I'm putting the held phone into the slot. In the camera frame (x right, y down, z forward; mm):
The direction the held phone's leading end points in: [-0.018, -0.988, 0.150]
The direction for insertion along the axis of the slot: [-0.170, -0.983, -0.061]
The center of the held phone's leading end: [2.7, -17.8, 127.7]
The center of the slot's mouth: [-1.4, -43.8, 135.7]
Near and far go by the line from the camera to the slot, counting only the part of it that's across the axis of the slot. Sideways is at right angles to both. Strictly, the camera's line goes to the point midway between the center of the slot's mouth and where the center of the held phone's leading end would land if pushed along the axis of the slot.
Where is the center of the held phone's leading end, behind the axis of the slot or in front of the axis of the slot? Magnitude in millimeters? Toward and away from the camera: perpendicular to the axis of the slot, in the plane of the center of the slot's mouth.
10 mm in front
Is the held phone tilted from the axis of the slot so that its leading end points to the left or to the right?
right
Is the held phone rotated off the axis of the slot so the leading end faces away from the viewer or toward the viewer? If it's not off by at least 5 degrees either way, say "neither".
away
